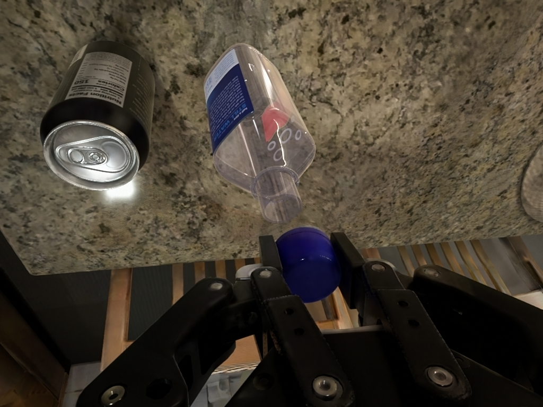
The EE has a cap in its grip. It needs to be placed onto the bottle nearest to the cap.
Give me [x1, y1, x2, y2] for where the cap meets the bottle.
[180, 130, 390, 340]
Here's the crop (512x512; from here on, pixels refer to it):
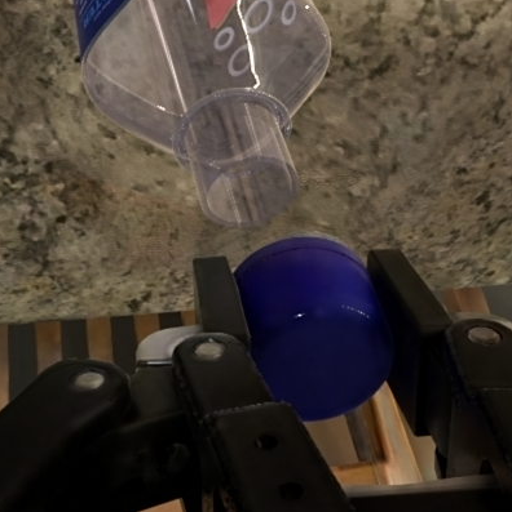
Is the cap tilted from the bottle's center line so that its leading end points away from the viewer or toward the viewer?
away
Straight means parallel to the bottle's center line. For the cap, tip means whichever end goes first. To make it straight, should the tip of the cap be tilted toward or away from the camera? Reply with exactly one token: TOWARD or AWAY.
TOWARD
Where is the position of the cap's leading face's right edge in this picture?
(368, 276)
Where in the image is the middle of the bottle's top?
(249, 193)
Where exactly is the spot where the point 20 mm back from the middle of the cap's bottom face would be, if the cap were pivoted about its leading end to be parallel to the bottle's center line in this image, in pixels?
(324, 380)
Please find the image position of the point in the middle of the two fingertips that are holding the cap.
(293, 293)
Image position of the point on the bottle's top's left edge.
(201, 208)
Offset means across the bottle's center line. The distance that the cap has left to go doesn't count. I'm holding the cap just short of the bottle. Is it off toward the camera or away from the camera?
It's off toward the camera.
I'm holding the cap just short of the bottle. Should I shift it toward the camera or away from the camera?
I should shift it away from the camera.
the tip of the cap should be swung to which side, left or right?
left
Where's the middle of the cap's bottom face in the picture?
(297, 297)
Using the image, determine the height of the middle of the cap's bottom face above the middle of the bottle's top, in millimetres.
37.8 mm
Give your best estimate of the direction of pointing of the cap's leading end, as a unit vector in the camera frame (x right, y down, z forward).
[-0.10, -0.50, 0.86]
